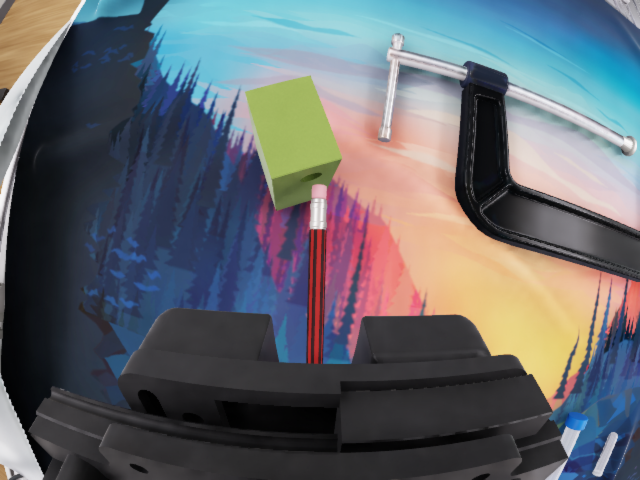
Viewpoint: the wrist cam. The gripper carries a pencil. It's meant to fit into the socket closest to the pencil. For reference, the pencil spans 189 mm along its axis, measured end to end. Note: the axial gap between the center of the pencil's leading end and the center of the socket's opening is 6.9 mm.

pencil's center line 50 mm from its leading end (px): (316,288)
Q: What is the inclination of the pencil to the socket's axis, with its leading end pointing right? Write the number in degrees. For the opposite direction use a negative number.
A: 20
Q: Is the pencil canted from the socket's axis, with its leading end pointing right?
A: yes
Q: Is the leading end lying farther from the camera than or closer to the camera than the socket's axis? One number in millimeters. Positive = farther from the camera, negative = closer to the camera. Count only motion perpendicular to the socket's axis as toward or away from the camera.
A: -6
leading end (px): (319,185)
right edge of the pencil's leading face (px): (326,185)
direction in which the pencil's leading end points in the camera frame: [0.03, -1.00, 0.07]
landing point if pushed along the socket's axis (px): (314,172)
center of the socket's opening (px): (311,177)
